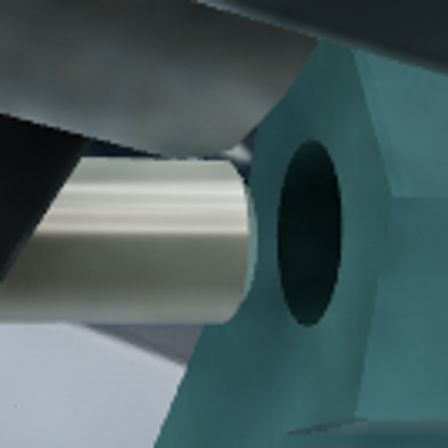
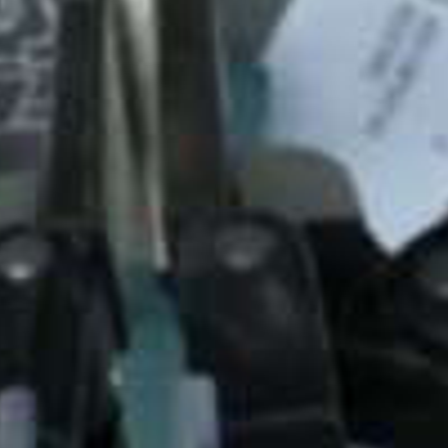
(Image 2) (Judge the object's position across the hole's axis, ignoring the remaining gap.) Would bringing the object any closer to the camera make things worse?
Yes
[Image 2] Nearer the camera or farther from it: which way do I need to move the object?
Farther from it.
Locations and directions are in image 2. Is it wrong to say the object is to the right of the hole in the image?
Yes
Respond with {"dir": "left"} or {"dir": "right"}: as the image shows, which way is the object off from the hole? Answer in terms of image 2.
{"dir": "left"}
